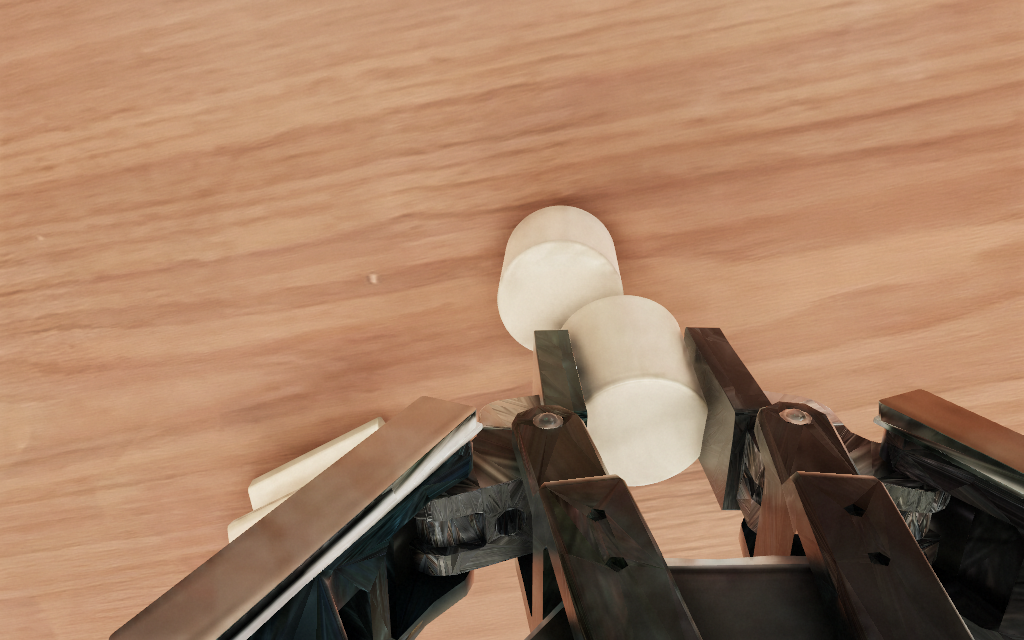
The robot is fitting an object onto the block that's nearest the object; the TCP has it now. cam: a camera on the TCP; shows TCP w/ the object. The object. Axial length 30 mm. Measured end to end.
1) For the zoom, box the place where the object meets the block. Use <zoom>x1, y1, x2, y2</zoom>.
<zoom>440, 160, 800, 520</zoom>
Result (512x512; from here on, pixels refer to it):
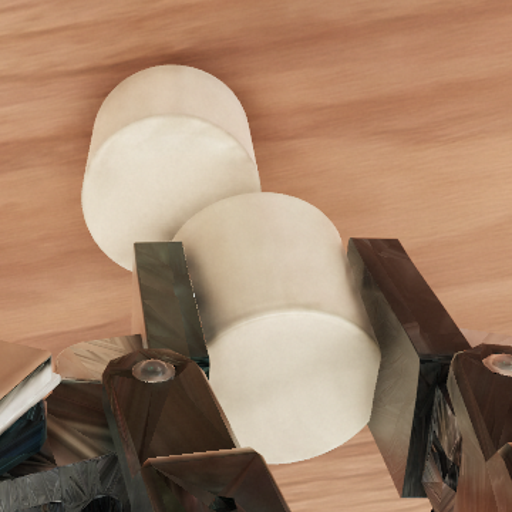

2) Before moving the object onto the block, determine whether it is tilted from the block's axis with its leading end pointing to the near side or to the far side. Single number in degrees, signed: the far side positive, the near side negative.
-10

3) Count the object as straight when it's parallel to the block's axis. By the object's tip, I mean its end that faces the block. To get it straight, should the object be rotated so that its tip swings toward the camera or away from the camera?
Away from the camera

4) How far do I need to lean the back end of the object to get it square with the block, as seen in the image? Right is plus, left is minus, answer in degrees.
-2°

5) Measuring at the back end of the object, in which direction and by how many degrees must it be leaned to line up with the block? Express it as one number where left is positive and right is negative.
+2°

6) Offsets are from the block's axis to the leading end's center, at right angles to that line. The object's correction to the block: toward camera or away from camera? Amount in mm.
Toward camera, 11.7 mm.

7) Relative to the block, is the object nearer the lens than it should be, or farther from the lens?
Farther
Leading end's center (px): (253, 265)
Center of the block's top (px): (171, 201)
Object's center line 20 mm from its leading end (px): (272, 345)
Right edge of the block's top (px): (262, 190)
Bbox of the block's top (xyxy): [82, 115, 261, 281]
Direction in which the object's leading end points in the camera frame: [-0.03, -0.55, 0.83]
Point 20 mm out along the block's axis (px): (173, 254)
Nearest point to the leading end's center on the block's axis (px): (171, 208)
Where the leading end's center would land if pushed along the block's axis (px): (251, 258)
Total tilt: 11 deg
